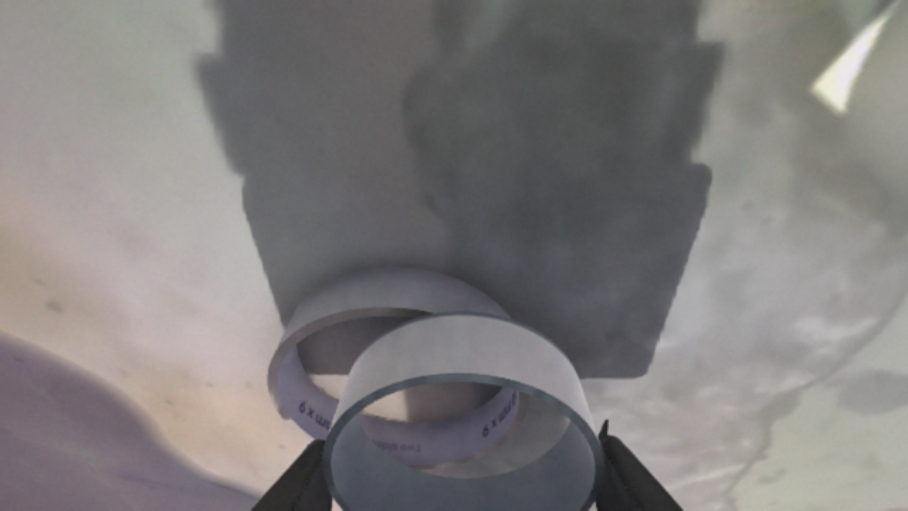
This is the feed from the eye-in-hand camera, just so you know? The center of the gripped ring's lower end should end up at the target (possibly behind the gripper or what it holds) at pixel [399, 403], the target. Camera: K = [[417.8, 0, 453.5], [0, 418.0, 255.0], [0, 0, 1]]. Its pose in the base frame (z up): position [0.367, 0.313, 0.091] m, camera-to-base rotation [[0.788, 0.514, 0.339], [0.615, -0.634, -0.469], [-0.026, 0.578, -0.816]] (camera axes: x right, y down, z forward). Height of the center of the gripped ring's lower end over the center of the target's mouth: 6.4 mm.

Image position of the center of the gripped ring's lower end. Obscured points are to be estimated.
[462, 407]
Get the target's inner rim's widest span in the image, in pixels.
243 px
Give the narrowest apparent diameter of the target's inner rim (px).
148 px
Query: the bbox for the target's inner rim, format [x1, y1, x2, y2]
[277, 316, 518, 466]
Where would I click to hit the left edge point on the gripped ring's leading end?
[345, 397]
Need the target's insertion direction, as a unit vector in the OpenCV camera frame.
[0.03, -0.58, 0.82]
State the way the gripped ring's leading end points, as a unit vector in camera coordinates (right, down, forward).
[0.03, -0.46, 0.89]
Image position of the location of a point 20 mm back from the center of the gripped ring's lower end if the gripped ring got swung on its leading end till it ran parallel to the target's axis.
[462, 487]
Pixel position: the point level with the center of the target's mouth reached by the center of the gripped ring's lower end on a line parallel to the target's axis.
[463, 386]
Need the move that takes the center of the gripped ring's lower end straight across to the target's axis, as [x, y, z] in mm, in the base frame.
[-9.1, -17.5, 0.0]
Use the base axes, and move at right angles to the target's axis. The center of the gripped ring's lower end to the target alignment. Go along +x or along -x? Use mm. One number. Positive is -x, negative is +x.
+9.1
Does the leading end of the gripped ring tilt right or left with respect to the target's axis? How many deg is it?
Right, 1°
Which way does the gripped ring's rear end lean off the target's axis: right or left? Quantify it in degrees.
Left, 1°
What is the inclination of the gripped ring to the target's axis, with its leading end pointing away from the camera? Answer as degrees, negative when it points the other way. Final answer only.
+8
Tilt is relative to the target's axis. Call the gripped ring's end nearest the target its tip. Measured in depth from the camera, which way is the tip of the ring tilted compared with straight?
Away from the camera
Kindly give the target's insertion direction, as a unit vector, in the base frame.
[0.00, 0.00, -1.00]
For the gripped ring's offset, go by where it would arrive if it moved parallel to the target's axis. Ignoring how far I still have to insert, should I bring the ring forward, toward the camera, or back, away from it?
I should bring it back.
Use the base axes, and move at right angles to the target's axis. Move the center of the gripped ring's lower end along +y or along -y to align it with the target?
-y
